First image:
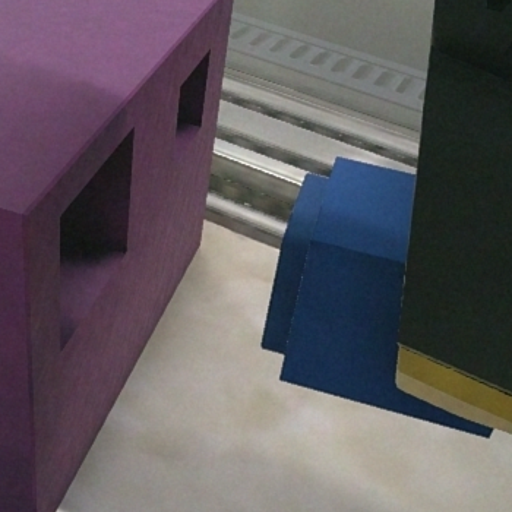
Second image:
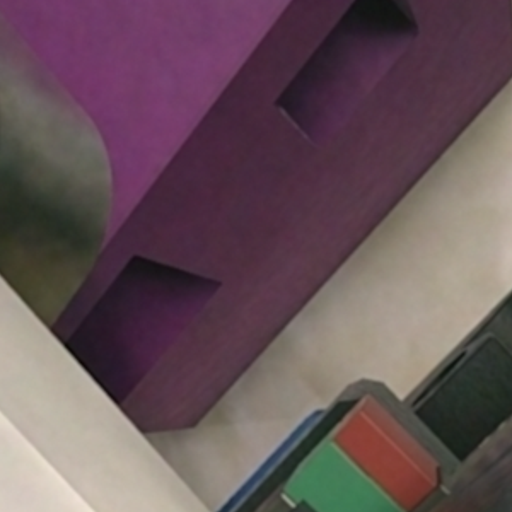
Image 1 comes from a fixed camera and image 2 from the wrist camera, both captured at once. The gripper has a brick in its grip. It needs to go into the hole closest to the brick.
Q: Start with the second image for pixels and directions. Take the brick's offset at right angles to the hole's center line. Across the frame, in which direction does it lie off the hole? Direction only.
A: right
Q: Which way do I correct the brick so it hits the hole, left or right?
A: left
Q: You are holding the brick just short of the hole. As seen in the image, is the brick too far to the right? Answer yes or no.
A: Yes
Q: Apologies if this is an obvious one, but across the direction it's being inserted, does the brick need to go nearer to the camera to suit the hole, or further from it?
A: further
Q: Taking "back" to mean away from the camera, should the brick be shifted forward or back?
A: back
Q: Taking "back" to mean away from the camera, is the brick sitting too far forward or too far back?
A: too far forward
